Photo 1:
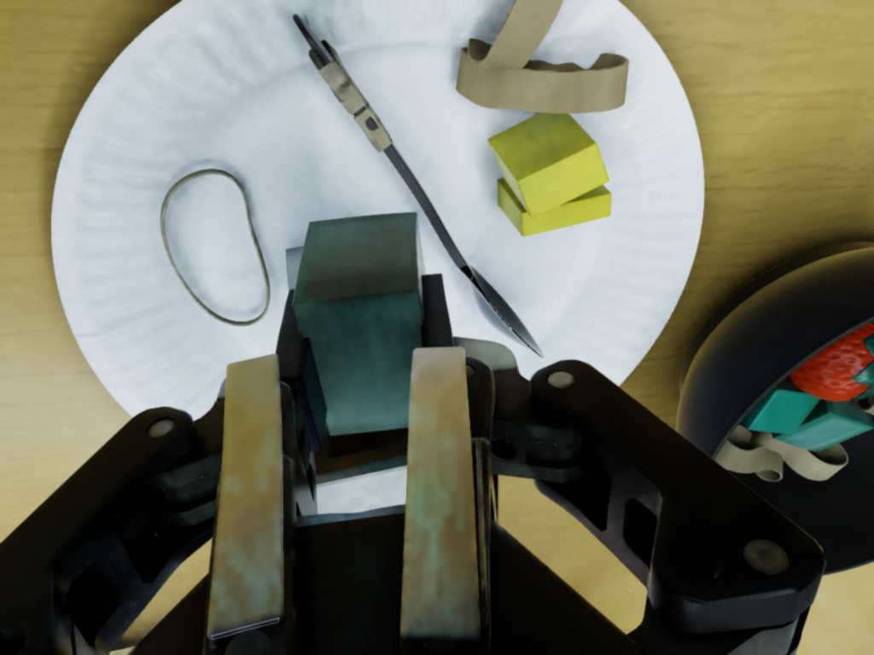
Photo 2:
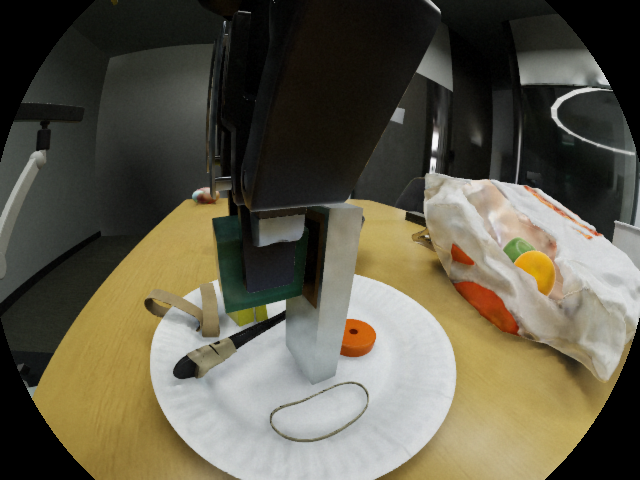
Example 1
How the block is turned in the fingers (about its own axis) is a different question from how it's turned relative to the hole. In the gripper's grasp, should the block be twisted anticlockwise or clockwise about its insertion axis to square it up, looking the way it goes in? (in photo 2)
Anticlockwise
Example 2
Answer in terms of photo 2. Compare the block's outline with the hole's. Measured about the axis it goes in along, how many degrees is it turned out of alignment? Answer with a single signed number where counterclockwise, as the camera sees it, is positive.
-10 degrees
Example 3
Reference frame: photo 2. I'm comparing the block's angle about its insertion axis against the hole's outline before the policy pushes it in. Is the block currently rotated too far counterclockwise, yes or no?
No.
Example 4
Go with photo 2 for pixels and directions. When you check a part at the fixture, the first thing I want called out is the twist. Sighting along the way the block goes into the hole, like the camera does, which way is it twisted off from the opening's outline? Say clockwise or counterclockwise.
clockwise
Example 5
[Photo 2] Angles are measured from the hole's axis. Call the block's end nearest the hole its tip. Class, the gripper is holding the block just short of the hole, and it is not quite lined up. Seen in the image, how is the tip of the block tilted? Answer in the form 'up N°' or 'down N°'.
up 3°
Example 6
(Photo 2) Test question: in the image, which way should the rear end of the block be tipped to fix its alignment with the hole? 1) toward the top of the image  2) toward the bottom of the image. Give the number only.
1
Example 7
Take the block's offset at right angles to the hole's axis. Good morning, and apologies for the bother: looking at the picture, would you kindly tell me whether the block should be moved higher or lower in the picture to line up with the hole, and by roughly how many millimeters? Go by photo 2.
Lower, by 1 mm
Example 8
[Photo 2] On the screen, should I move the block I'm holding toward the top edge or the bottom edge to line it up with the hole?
bottom
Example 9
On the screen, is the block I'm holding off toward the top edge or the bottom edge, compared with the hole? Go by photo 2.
top
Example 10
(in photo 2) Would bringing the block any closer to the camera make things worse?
No
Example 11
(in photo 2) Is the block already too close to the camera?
No
